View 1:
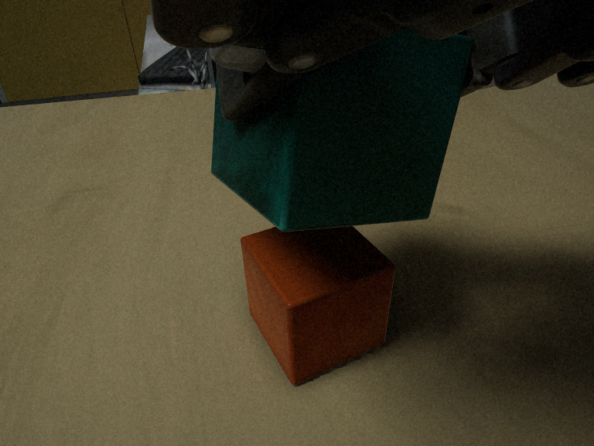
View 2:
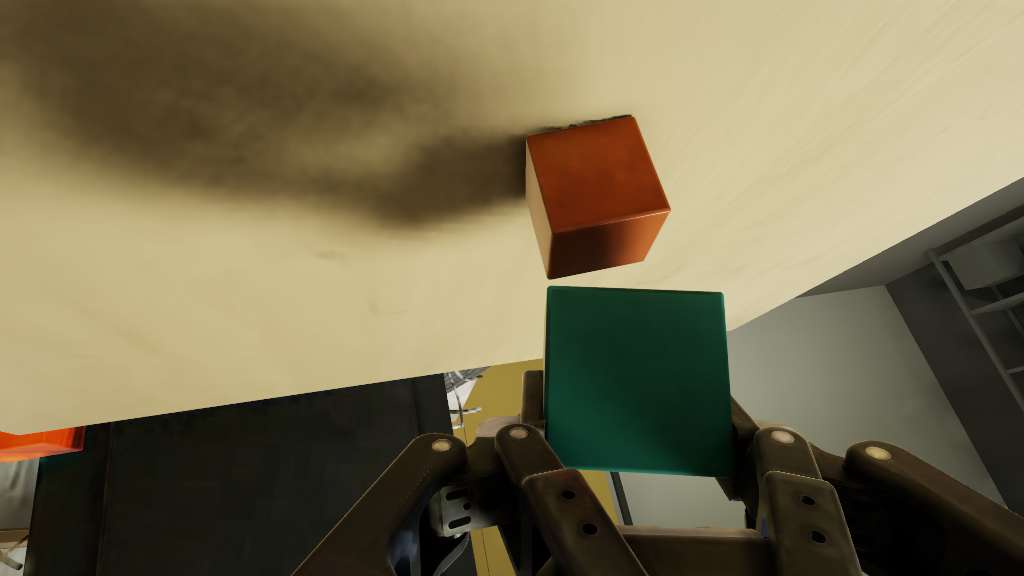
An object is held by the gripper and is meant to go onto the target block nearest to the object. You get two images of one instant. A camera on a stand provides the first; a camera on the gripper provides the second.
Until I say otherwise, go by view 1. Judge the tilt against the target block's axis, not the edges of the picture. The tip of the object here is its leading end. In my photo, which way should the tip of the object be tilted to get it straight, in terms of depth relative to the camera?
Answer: Away from the camera

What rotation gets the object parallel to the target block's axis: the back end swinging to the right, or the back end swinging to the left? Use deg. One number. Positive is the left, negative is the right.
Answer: 8.8

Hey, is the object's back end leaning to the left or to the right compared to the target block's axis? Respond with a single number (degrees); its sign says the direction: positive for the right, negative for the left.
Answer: 8.8

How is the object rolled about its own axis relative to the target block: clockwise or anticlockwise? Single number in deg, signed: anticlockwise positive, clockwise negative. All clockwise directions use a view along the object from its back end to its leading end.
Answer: 2.2

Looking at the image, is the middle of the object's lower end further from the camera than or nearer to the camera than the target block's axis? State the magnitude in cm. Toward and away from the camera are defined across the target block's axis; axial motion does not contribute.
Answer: 0.01 cm further
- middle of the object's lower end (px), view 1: [314, 196]
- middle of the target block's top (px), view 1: [314, 249]
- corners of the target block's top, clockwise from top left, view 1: [238, 236], [334, 206], [398, 265], [286, 308]
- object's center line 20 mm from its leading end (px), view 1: [325, 131]
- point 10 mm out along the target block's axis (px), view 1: [314, 225]
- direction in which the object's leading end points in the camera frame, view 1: [-0.14, 0.92, 0.35]
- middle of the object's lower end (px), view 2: [621, 305]
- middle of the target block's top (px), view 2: [604, 249]
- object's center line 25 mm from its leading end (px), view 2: [621, 380]
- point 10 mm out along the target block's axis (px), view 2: [612, 275]
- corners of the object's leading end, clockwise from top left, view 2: [547, 284], [726, 290], [676, 320], [543, 315]
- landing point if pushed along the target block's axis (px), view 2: [603, 249]
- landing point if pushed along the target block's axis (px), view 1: [314, 249]
